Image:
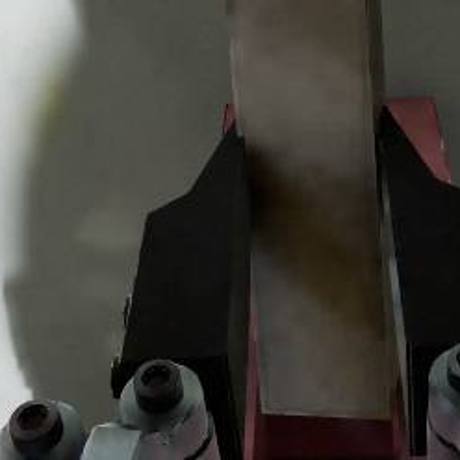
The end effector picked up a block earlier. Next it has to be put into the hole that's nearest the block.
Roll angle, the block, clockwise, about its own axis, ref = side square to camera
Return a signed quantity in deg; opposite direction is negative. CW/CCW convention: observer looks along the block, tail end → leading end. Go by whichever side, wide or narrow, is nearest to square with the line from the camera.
11.1
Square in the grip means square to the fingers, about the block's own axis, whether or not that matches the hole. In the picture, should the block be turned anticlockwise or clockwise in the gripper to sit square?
anticlockwise
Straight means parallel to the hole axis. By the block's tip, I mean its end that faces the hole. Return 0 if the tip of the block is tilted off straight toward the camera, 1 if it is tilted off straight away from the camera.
0
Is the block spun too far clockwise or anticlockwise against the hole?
clockwise
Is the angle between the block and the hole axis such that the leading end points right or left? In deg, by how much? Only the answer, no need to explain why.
right, 1.1°
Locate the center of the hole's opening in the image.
(326, 405)
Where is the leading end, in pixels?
(333, 385)
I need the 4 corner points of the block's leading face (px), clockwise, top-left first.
(283, 354), (401, 358), (391, 421), (261, 414)
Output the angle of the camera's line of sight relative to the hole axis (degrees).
39.5°
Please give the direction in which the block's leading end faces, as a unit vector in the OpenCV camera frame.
[0.07, 0.98, 0.20]
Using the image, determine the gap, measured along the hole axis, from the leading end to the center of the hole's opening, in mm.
4.4 mm
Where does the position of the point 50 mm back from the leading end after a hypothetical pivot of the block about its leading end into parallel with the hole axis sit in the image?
(322, 161)
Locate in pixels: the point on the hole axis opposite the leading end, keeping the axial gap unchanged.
(325, 388)
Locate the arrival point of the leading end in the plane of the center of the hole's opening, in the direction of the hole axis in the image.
(334, 402)
